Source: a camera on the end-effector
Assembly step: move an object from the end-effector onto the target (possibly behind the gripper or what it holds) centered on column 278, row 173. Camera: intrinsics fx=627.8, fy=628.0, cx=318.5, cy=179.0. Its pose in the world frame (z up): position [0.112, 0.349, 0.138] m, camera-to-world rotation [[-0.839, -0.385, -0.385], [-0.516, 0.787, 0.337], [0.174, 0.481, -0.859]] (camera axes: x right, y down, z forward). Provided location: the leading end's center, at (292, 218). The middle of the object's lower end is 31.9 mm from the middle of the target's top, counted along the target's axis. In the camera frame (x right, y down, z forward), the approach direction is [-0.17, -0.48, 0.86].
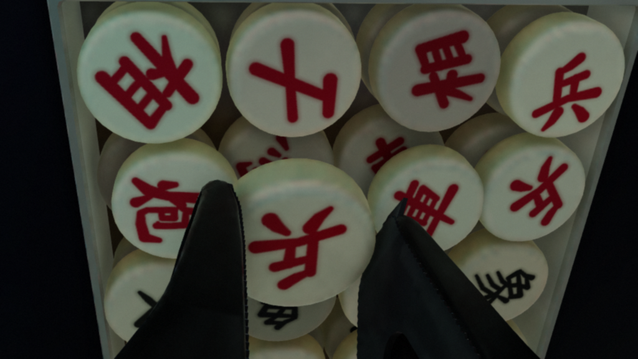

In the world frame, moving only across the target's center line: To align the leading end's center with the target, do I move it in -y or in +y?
+y
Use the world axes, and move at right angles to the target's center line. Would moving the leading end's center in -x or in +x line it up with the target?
-x
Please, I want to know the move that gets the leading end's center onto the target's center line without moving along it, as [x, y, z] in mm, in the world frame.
[-5.1, 6.5, 0.0]
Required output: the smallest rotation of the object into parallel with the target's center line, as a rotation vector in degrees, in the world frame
[5, 0, 0]
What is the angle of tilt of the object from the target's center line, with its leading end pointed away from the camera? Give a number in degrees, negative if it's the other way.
-3
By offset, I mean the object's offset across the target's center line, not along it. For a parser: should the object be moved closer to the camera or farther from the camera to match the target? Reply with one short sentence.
It should be moved farther from the camera.
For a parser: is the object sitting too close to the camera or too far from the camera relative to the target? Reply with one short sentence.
It is too close to the camera.
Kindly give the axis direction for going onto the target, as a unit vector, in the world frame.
[0.00, 0.00, -1.00]
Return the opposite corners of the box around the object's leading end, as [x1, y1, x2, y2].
[216, 154, 366, 275]
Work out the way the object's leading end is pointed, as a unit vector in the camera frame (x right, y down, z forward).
[-0.12, -0.54, 0.83]
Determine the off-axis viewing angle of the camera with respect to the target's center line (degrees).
29 degrees
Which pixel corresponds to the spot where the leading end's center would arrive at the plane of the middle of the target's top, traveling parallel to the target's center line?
(272, 140)
